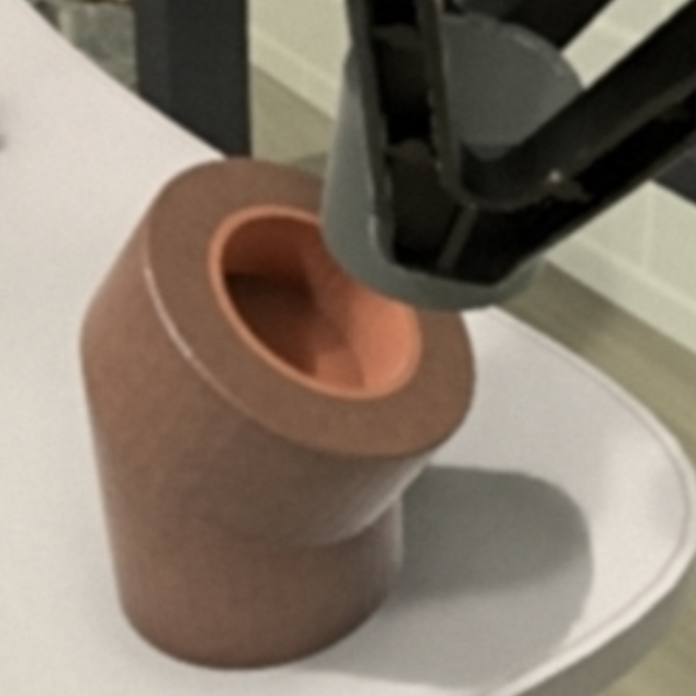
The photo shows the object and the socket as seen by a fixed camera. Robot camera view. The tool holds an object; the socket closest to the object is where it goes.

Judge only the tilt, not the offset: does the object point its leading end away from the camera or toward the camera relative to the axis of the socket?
away

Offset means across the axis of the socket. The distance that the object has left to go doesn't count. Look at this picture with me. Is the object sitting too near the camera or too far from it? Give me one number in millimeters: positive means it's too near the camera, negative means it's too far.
+17 mm

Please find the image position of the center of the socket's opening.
(317, 298)

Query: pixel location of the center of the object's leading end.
(433, 232)

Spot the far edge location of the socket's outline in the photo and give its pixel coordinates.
(358, 249)

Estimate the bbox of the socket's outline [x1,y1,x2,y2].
[220, 215, 411, 388]

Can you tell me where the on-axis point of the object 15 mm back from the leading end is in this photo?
(455, 129)

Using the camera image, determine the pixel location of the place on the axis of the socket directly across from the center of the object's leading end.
(442, 139)

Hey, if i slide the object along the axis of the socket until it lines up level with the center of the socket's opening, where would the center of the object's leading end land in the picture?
(301, 395)
